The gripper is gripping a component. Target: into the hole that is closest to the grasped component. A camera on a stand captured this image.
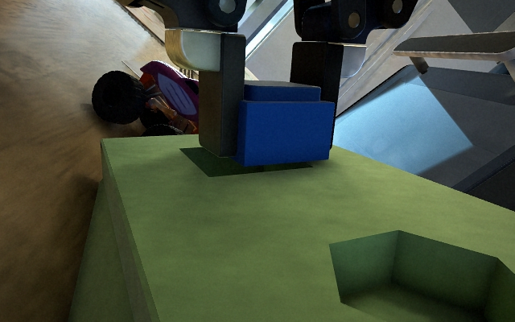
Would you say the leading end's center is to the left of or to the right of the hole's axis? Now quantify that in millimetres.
8.0 mm right
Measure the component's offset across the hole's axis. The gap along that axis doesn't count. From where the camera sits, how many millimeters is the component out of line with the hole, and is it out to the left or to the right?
8.0 mm, to the right
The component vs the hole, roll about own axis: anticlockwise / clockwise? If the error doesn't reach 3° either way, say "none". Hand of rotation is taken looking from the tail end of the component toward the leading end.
none
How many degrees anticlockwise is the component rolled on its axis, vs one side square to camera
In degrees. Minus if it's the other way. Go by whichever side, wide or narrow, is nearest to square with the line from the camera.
29.2
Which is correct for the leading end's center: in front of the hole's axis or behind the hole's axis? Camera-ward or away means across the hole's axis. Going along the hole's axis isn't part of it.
behind
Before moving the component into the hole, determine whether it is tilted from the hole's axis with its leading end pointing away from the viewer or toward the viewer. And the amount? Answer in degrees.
0.2° toward
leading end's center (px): (265, 151)
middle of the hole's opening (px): (242, 157)
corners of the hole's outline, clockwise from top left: (178, 148), (265, 143), (313, 167), (208, 177)
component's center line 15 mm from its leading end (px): (267, 109)
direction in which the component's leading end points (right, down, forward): [-0.06, 0.96, 0.26]
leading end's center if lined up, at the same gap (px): (242, 153)
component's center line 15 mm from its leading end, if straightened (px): (267, 109)
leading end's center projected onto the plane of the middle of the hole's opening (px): (264, 155)
